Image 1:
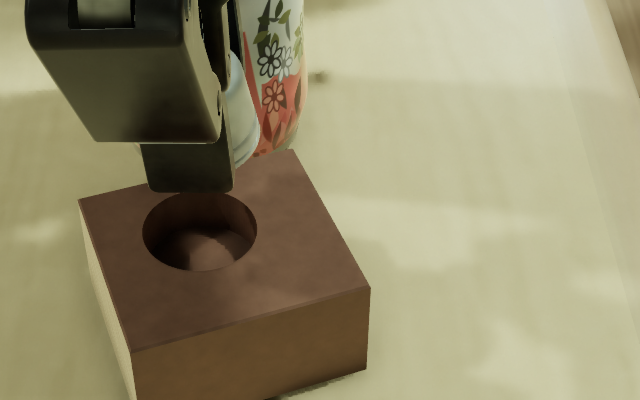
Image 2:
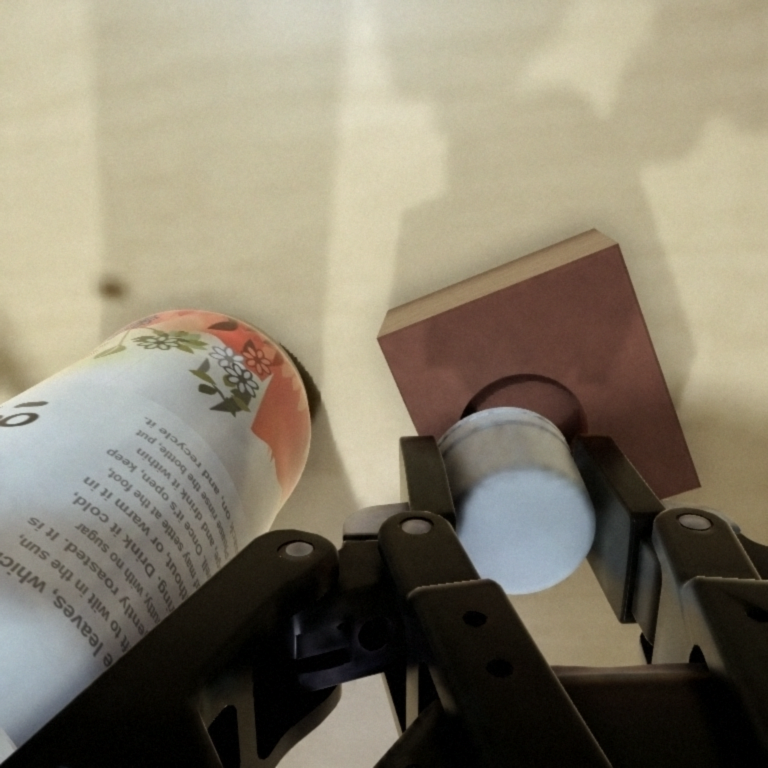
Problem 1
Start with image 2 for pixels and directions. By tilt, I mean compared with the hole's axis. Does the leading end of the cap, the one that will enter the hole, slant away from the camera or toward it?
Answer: toward
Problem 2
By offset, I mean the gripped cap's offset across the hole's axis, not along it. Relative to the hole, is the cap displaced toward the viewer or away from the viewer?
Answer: Toward the viewer
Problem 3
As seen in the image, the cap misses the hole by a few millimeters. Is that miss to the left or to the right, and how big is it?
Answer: To the left, 7 mm
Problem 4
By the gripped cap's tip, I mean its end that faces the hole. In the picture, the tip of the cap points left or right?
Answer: left
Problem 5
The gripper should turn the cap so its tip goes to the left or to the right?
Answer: So the tip goes to the right.
